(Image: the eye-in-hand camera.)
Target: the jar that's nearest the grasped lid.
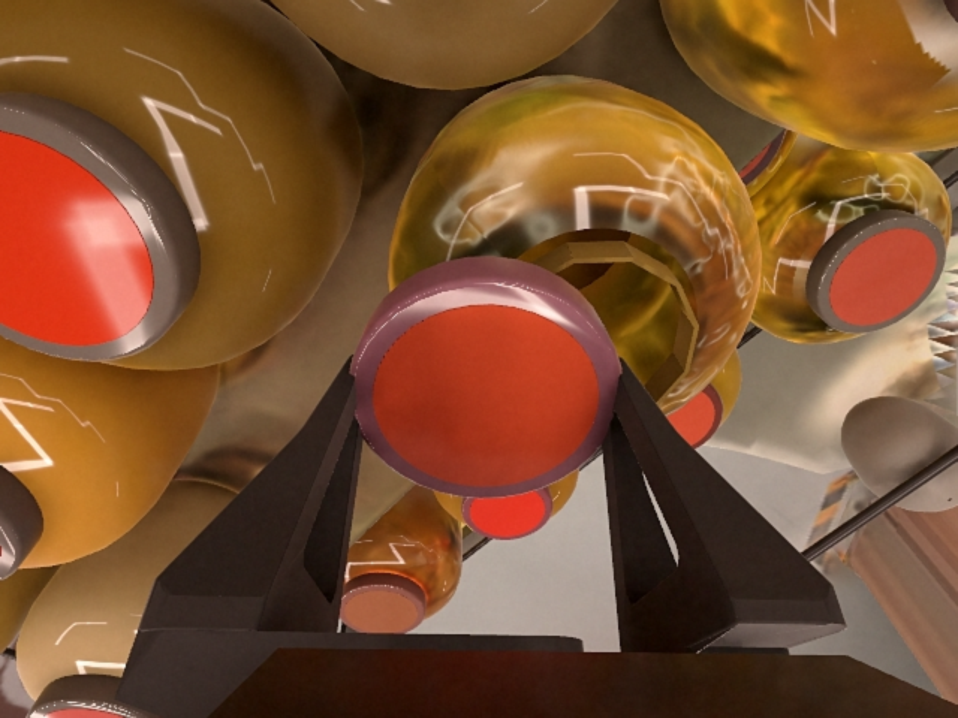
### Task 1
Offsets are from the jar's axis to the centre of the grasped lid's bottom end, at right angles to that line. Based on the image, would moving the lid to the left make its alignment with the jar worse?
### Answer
Yes
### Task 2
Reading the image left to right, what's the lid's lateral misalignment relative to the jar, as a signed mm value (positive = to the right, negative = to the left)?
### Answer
-32.1 mm
